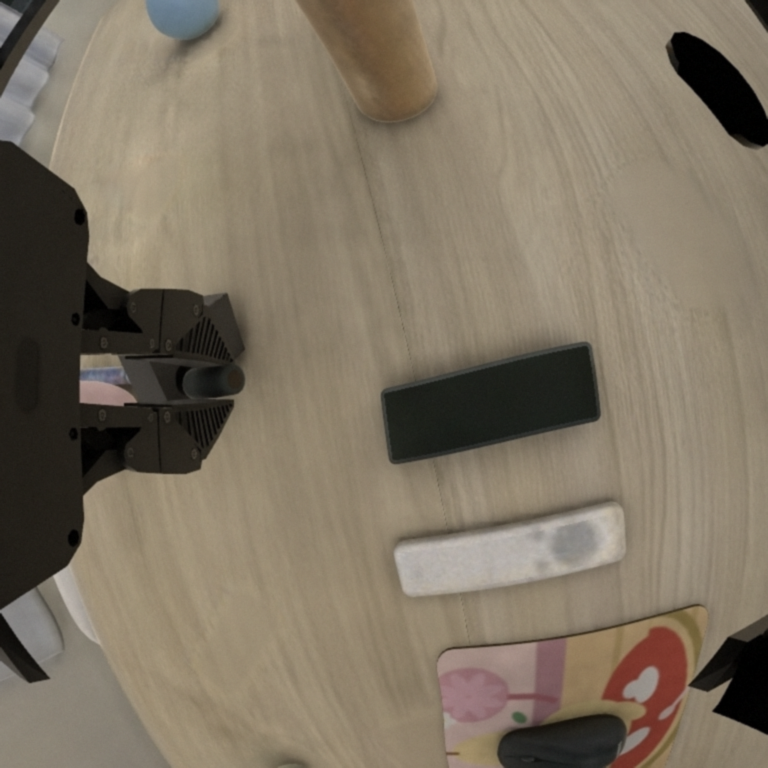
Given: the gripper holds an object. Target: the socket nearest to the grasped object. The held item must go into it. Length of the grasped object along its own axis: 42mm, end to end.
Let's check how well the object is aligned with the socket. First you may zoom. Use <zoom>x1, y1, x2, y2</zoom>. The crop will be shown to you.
<zoom>160, 310, 290, 440</zoom>
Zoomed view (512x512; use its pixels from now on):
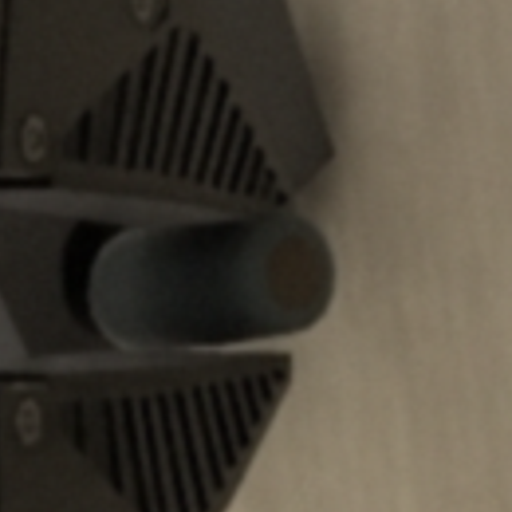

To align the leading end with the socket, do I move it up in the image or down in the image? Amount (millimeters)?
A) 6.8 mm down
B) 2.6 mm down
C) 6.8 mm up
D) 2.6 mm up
D

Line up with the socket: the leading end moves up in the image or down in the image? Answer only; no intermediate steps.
up

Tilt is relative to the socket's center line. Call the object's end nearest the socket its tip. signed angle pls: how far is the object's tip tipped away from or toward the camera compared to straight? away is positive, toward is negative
+15°

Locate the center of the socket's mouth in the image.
(104, 272)

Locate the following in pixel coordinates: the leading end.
(136, 290)

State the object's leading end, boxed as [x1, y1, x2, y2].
[84, 228, 185, 351]

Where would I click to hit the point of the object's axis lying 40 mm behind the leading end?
(294, 289)

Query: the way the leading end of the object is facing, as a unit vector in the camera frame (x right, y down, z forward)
[-0.86, 0.00, 0.51]

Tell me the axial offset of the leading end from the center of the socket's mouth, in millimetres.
7.5 mm

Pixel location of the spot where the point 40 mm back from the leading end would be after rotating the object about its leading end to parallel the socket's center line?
(346, 293)

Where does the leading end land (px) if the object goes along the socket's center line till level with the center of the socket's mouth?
(102, 289)
